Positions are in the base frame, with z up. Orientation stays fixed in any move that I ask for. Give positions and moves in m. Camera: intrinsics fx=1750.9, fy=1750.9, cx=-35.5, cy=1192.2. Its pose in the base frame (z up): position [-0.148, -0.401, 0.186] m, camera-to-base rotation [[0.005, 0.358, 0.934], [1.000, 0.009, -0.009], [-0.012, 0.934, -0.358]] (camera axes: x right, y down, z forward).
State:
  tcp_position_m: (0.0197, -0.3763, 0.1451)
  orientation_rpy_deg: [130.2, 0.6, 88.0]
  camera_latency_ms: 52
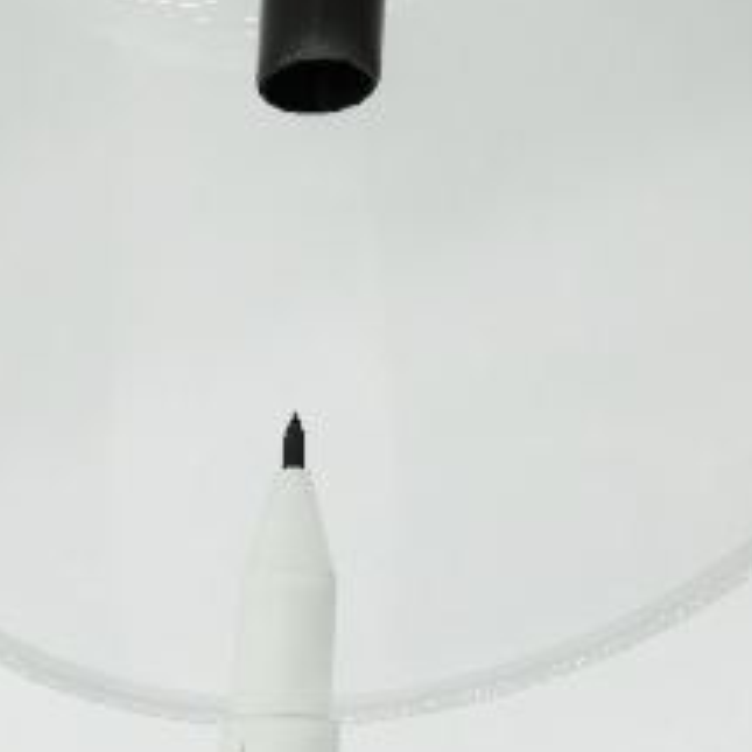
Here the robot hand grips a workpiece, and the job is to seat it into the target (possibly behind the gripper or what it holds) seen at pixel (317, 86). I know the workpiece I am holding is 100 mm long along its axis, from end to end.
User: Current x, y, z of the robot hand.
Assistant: (0.0197, -0.3763, 0.1451)
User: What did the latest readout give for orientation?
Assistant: [130.2, 0.6, 88.0]
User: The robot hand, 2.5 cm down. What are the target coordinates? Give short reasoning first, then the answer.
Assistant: Now at (0.0197, -0.3763, 0.1451)
Move by (0.0000, 0.0000, -0.0250)
x: 0.0197 + 0.0000 = 0.0197
y: -0.3763 + 0.0000 = -0.3763
z: 0.1451 - 0.0250 = 0.1201
Answer: (0.0197, -0.3763, 0.1201)
